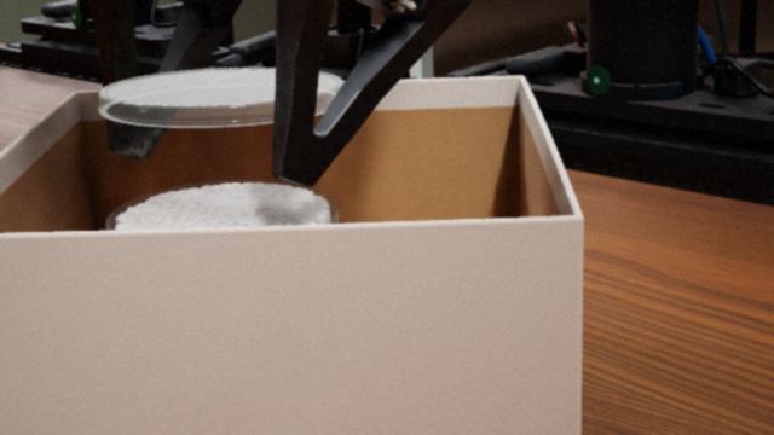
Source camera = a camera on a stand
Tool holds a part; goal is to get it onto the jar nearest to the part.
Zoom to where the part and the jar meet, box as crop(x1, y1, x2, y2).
crop(60, 0, 460, 400)
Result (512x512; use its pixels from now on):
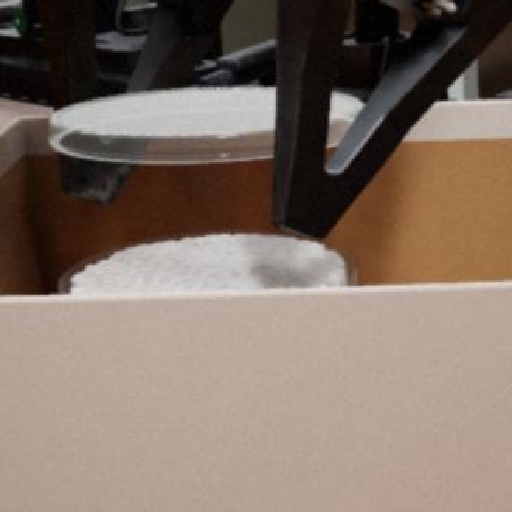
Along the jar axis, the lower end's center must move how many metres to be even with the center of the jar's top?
0.0336 m
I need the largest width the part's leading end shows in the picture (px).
319 px
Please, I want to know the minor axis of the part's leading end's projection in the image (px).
53 px
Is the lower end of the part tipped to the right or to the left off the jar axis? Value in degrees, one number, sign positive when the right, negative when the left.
-1
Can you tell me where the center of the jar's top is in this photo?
[208, 271]
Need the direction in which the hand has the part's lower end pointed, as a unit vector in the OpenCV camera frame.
[0.02, 0.97, 0.26]
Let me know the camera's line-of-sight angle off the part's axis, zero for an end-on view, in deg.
80°
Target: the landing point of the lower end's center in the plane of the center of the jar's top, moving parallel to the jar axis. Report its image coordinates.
[220, 258]
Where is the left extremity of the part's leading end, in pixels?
[48, 141]
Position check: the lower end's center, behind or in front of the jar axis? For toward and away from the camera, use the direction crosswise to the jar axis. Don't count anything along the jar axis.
behind
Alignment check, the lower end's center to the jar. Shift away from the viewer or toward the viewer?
toward
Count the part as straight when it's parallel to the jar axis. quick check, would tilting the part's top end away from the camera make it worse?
yes
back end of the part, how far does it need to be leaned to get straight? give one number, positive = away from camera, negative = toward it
-3°
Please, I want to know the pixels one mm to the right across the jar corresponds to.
3.9
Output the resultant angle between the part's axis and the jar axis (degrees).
3°
